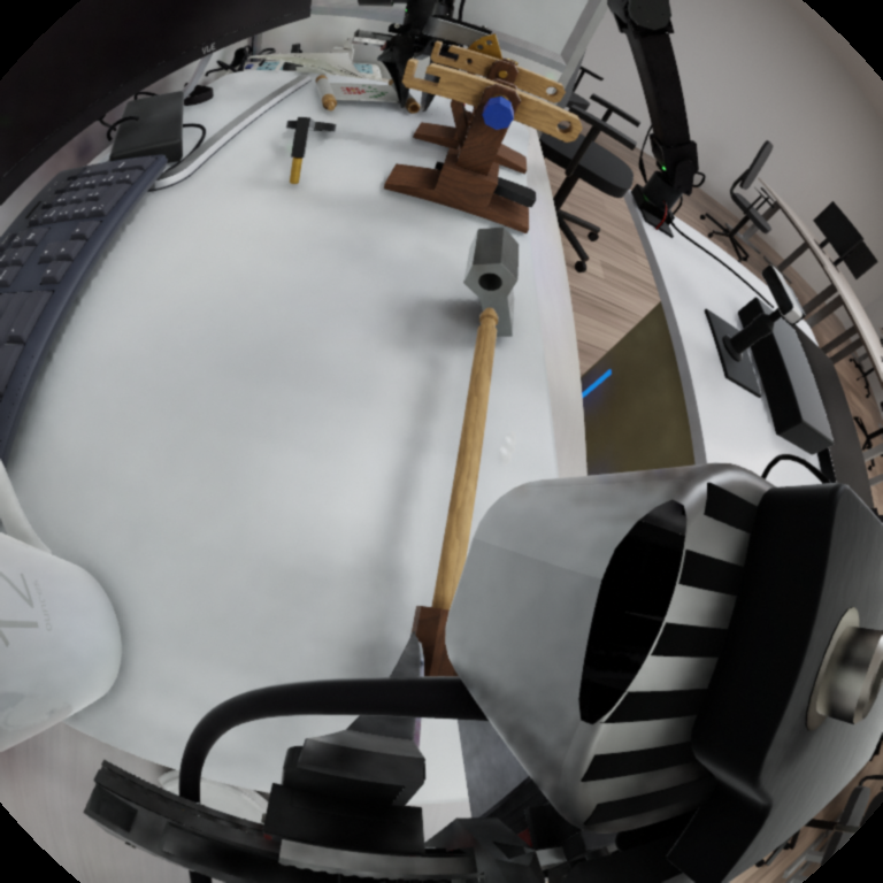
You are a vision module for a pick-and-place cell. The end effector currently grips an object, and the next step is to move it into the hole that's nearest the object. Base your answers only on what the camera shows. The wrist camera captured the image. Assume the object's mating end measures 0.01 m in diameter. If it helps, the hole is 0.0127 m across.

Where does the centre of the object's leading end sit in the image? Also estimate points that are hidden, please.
[489, 311]
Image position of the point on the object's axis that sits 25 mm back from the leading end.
[485, 345]
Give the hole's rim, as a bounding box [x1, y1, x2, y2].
[478, 273, 502, 290]
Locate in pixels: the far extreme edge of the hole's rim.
[489, 290]
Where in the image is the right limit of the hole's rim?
[502, 283]
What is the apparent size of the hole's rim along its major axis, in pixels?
24
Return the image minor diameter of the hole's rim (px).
17
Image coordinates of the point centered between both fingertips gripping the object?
[435, 646]
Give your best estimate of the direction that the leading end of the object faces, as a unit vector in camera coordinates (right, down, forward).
[0.17, -0.88, 0.44]
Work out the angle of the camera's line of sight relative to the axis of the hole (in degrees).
41
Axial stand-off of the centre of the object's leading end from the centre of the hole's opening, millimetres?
9 mm
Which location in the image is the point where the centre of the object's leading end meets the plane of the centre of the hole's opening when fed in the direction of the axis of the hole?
[491, 299]
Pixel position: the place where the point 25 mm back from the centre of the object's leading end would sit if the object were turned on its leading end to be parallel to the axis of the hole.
[486, 345]
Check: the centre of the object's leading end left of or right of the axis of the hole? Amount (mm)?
1 mm right
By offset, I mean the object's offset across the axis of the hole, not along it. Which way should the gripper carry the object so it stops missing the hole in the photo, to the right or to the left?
It should carry it to the left.
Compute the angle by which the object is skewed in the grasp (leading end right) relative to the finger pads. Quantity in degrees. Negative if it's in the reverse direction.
-1
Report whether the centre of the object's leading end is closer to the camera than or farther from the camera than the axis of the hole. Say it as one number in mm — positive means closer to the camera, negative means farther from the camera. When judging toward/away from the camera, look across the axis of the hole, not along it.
-13
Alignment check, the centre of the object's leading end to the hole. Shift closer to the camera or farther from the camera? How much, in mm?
13 mm closer
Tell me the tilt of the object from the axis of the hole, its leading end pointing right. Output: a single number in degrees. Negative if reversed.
1
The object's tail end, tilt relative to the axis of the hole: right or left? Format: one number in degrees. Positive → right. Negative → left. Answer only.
-1
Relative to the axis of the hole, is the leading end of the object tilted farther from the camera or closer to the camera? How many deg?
1° farther
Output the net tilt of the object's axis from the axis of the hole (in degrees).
2
